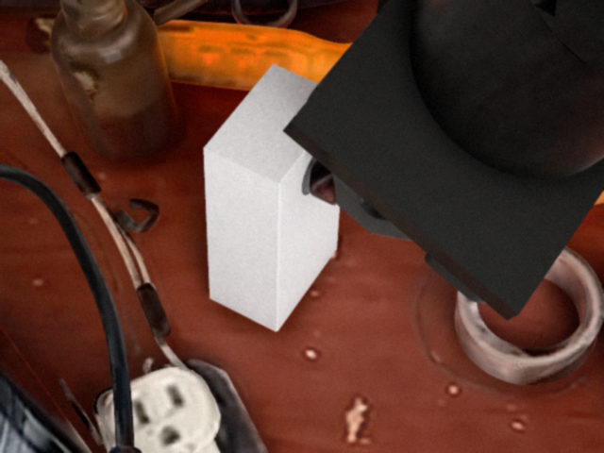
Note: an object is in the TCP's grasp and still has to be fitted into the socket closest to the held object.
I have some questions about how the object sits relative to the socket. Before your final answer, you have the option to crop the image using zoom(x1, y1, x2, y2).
zoom(260, 100, 380, 220)
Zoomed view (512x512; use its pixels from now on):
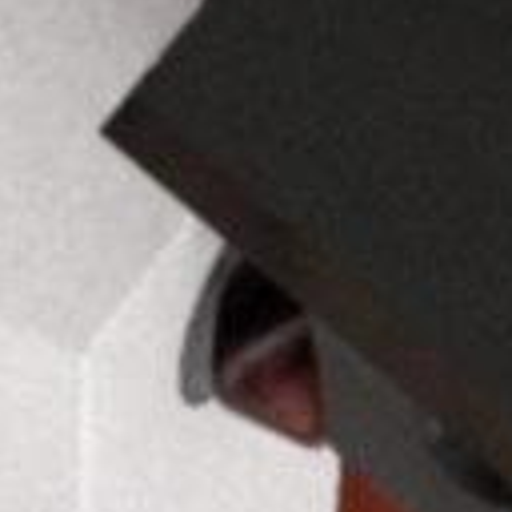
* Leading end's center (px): [260, 296]
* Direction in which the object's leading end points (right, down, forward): [-0.83, -0.42, 0.36]
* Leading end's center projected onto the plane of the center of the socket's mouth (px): [238, 286]
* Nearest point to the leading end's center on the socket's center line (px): [269, 293]
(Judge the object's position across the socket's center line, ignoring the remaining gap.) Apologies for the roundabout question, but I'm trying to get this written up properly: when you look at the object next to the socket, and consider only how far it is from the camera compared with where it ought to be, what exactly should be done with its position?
Move it farther from the camera
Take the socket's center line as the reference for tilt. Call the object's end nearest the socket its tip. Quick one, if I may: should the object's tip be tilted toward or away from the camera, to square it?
Toward
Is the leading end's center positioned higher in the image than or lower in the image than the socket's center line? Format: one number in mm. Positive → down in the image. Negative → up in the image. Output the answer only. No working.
0.5
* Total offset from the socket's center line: 1.7 mm
